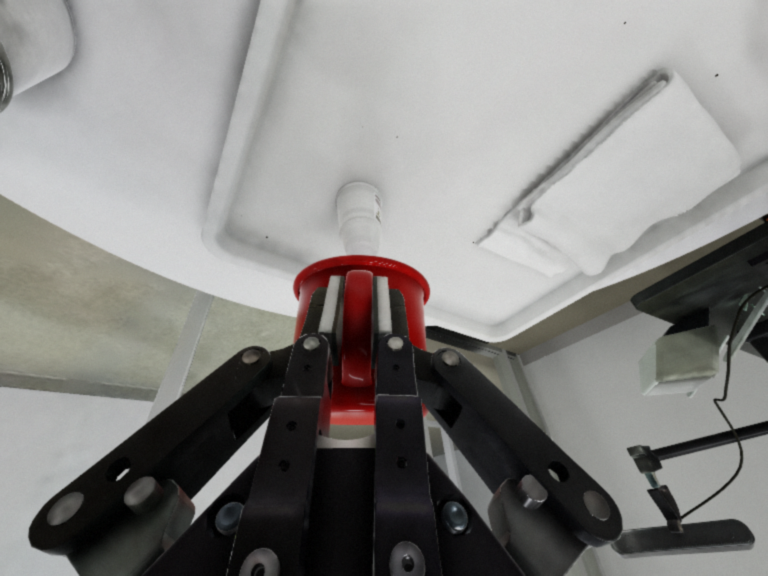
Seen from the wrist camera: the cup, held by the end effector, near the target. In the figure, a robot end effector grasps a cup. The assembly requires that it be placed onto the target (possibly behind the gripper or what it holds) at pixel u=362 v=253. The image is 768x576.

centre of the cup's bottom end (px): (362, 291)
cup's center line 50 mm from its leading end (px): (359, 363)
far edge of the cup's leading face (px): (364, 317)
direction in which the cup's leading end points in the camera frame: [0.00, -0.87, 0.49]
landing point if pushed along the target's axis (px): (360, 241)
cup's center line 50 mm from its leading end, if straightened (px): (365, 358)
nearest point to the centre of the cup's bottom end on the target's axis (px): (364, 302)

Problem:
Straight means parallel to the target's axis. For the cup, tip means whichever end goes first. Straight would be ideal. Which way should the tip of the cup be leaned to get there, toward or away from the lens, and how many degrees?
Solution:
Away from the lens, 9.5°

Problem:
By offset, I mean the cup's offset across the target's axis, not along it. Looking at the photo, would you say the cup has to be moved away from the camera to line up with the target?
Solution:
Yes

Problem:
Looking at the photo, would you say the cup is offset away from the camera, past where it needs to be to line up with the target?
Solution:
No

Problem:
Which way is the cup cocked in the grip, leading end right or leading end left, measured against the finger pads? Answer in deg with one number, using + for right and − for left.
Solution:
0.2
